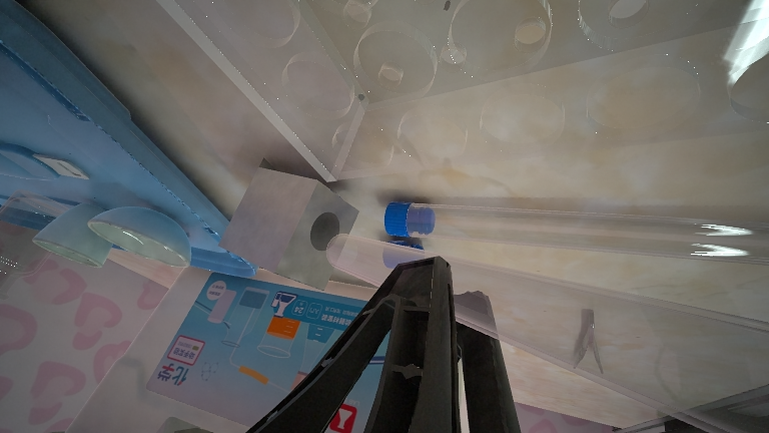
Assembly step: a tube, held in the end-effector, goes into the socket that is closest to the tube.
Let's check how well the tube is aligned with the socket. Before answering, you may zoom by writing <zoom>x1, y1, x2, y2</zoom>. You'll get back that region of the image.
<zoom>300, 160, 480, 340</zoom>
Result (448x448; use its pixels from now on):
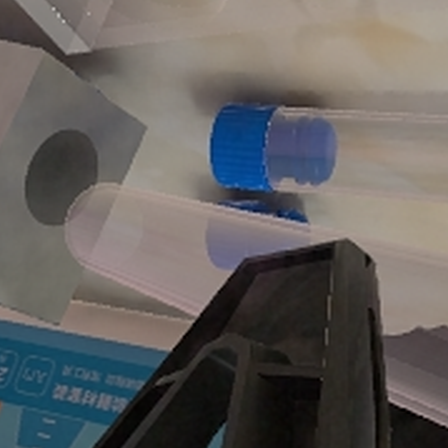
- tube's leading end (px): [107, 227]
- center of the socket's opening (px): [63, 177]
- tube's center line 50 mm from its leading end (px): [258, 275]
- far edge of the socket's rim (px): [94, 189]
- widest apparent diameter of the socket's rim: 100 px
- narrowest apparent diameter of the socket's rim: 69 px
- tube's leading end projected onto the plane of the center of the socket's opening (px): [78, 217]
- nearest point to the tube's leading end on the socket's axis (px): [92, 187]
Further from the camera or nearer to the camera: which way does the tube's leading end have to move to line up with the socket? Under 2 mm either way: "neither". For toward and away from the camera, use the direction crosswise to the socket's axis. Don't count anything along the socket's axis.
nearer
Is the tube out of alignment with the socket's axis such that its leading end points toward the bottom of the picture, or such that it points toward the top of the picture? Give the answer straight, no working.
down
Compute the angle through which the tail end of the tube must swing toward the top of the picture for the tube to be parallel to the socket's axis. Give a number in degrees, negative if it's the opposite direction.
-1.5
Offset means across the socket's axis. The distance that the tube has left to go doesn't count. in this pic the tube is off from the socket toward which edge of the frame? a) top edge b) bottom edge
b
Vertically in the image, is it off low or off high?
Low
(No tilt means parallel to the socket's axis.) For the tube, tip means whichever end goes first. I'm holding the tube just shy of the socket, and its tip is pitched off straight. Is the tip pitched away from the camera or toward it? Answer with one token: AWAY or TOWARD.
AWAY
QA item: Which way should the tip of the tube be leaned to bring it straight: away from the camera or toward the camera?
The tip should be leaned 27.6° toward the camera.
